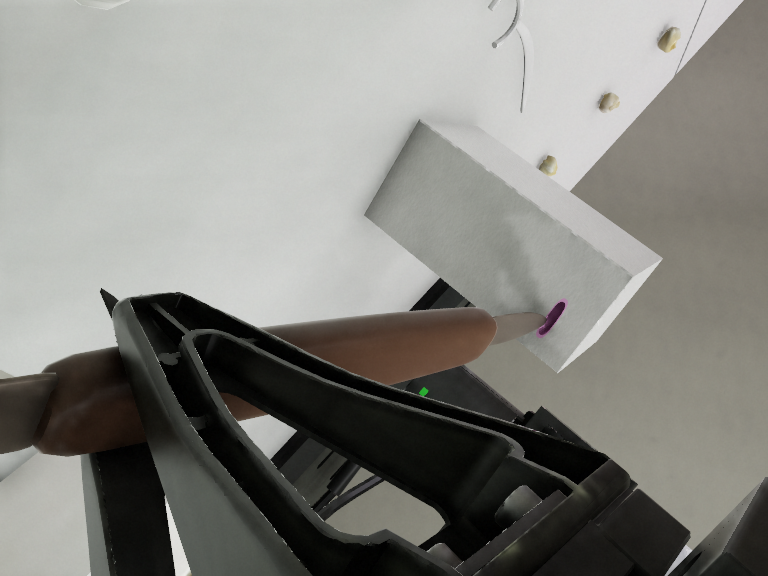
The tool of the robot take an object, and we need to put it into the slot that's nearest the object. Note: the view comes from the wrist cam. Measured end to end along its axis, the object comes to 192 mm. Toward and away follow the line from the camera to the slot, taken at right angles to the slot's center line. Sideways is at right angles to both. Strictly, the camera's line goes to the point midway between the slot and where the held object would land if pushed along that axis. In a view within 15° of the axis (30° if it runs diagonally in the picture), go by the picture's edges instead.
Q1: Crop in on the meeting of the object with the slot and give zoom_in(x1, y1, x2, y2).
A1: zoom_in(460, 280, 570, 390)
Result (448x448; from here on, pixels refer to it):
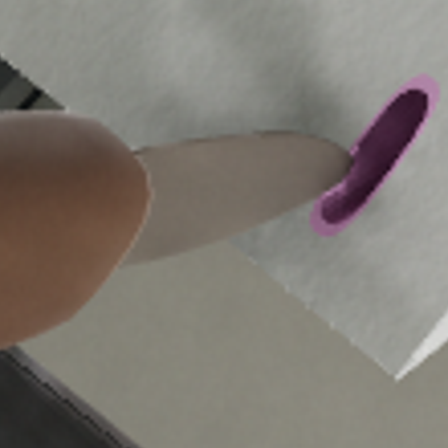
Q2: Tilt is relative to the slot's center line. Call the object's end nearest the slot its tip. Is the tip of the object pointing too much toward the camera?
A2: Yes
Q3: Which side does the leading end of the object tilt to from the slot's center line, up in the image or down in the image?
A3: Down
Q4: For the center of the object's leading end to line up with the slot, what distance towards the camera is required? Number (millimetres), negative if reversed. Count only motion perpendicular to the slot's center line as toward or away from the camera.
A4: 3
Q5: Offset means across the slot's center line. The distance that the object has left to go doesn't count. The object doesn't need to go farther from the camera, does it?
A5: No, it doesn't.
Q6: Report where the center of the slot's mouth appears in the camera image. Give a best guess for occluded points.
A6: [374, 157]
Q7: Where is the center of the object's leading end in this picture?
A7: [345, 171]
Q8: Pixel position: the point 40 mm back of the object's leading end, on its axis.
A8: [98, 214]
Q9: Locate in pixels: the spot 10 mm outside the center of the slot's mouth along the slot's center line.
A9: [335, 179]
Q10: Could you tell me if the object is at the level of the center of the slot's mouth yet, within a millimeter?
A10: Yes
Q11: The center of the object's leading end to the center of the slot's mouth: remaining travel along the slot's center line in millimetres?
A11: 0 mm
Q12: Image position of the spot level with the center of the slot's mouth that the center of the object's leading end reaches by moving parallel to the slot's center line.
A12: [345, 171]
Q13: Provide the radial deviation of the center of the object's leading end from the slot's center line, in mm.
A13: 3 mm
